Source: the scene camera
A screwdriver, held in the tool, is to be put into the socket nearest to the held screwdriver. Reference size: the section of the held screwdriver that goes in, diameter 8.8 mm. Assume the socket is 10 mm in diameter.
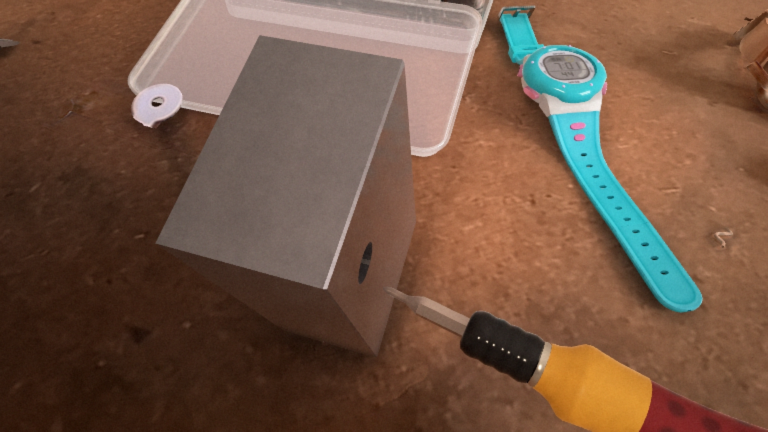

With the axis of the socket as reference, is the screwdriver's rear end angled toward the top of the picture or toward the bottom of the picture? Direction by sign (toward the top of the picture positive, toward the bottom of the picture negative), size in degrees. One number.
-11

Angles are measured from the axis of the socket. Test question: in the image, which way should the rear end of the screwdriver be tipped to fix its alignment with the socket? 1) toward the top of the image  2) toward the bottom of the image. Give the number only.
1

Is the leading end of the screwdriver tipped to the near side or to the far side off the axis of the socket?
Far side

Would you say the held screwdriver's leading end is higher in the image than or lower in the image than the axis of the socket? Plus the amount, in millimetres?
Lower, 4.4 mm

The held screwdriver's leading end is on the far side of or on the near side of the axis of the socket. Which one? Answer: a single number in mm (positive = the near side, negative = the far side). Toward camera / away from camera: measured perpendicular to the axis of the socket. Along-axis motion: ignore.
1.5

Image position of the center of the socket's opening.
[365, 262]

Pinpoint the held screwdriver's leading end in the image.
[383, 287]

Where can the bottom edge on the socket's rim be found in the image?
[359, 284]

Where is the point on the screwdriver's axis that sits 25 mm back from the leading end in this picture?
[488, 339]

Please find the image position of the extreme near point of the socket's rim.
[361, 261]

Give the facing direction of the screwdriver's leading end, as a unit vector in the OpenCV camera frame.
[-0.88, -0.39, 0.26]

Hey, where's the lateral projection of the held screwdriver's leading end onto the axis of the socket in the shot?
[389, 269]
